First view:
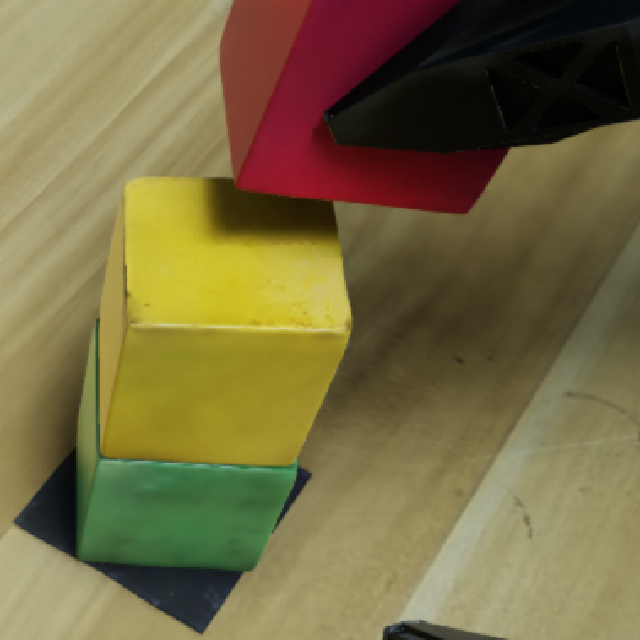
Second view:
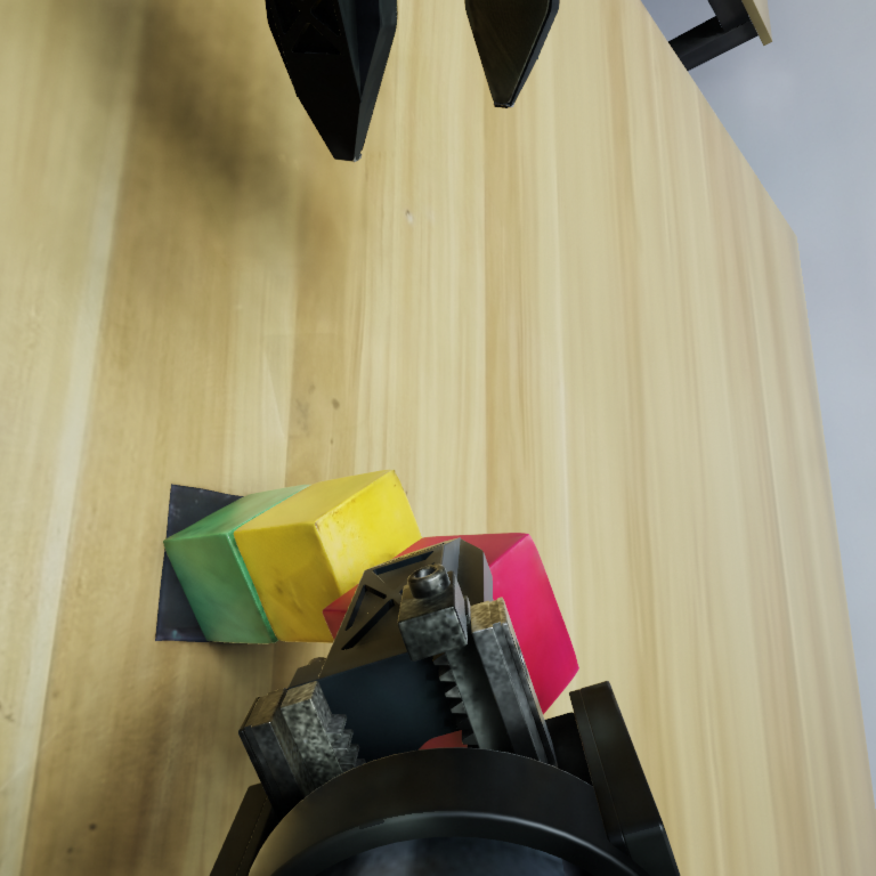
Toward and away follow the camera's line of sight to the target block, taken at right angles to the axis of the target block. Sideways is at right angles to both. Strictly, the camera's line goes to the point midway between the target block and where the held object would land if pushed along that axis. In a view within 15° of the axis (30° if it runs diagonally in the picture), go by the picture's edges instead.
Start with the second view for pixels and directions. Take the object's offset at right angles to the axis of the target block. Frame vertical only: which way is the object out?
Toward the bottom

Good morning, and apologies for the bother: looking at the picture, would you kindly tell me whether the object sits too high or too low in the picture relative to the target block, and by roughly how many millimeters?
Too low, by 23 mm

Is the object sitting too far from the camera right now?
No

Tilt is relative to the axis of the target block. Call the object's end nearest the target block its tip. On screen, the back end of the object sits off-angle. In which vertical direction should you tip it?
Up

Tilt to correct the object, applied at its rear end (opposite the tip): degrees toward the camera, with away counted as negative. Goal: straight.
-5°

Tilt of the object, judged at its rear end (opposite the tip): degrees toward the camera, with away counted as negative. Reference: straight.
5°

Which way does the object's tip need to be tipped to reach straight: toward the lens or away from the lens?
Toward the lens, by 5°.
